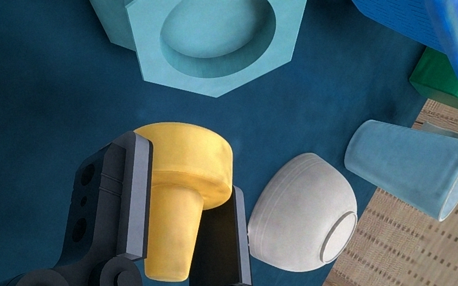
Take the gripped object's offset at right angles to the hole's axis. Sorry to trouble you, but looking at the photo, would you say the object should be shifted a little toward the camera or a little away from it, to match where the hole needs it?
toward
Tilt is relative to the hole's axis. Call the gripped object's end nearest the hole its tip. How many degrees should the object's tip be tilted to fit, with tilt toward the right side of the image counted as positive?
-11°
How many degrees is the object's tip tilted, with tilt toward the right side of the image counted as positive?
11°
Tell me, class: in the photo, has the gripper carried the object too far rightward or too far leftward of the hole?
It has carried it too far leftward.
